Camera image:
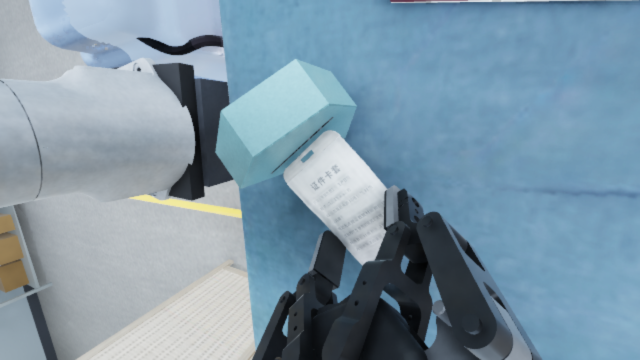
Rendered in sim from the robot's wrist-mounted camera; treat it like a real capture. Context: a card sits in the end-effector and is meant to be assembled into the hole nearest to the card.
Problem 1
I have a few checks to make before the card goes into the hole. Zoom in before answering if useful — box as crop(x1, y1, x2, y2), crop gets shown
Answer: crop(240, 40, 500, 300)
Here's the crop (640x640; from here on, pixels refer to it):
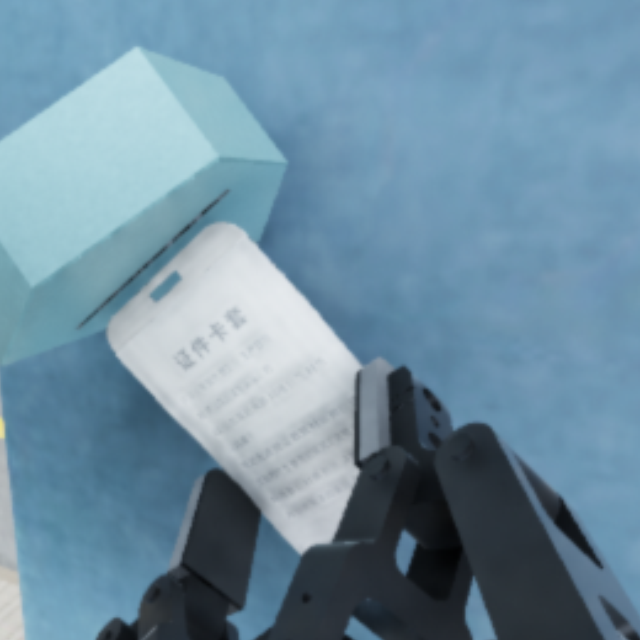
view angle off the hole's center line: 77.1°
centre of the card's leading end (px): [154, 275]
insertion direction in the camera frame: [-0.58, -0.81, 0.08]

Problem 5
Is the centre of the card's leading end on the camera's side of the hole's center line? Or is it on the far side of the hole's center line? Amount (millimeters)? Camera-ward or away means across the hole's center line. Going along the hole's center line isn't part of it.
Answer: Can't tell exactly from this view: somewhere between 4.0 mm to the camera's side and 9.0 mm to the far side. I'd look again from closer, or from another side.

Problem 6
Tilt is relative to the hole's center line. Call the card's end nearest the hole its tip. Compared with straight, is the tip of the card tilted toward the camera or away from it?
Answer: The tip is tilted 8.5° toward the camera.
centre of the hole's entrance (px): [146, 264]

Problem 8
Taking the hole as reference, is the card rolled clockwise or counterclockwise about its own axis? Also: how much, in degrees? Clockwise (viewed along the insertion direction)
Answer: 3.9° counterclockwise

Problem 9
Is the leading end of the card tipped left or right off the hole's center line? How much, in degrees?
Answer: 6.7° left

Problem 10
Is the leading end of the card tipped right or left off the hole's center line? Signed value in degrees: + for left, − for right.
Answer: 6.7
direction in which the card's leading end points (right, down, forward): [-0.67, -0.74, -0.06]
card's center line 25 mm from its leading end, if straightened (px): [206, 348]
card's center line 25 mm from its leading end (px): [214, 341]
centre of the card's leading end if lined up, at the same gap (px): [154, 275]
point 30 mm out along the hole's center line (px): [209, 351]
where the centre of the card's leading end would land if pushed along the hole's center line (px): [146, 264]
